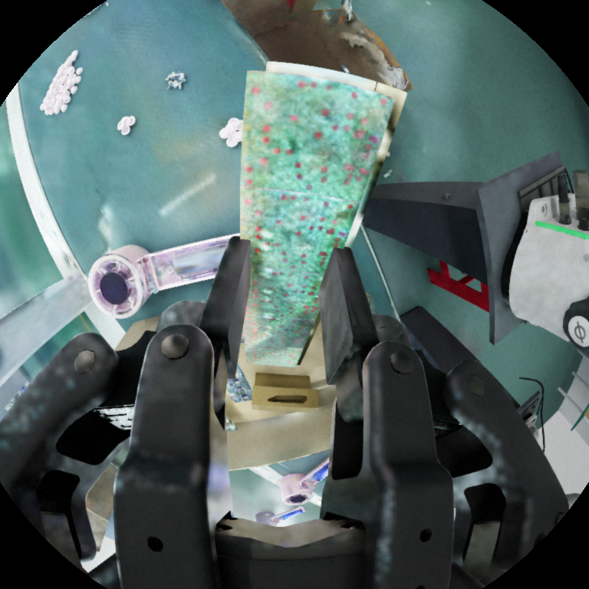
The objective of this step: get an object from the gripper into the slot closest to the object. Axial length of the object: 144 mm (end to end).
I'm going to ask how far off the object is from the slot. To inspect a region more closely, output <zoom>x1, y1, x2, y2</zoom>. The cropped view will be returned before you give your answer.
<zoom>140, 220, 380, 460</zoom>
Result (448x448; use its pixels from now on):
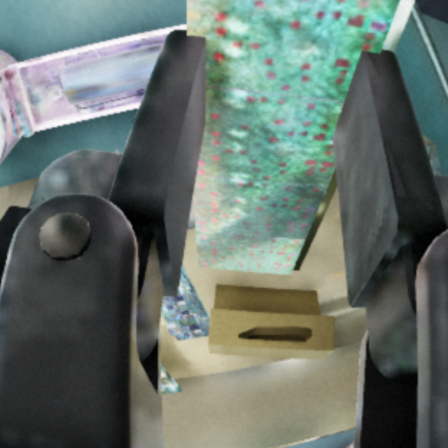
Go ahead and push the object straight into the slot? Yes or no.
No. Move the object 0.0184 m to the right and 0.0043 m toward the bottom of the picture. Then slide it straight in.
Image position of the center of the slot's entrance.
(275, 333)
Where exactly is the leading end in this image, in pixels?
(249, 266)
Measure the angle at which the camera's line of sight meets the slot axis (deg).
14°
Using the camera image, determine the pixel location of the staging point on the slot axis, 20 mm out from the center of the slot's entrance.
(280, 324)
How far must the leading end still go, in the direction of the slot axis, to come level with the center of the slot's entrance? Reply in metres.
Hard to tell when looking along the axis: about 0.0760 to 0.1010 m. A look from the side would help.
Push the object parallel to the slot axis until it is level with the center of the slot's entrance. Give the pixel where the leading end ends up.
(239, 323)
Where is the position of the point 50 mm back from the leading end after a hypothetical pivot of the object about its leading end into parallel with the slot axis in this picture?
(262, 193)
